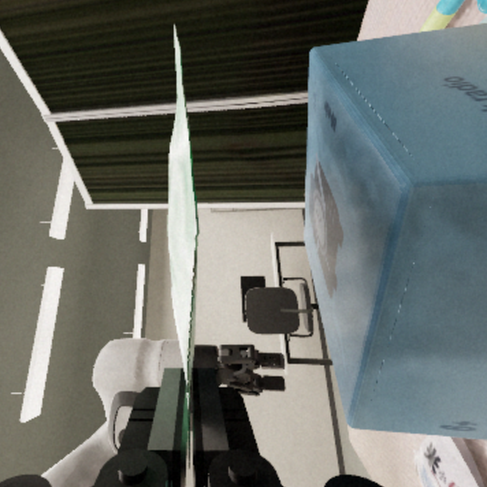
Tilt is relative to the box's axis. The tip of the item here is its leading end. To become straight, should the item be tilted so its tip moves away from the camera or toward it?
It should be tilted so its tip moves toward the camera.
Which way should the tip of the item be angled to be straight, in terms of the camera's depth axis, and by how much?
Toward the camera, 14°
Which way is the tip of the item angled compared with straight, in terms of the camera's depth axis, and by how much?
Away from the camera, 14°
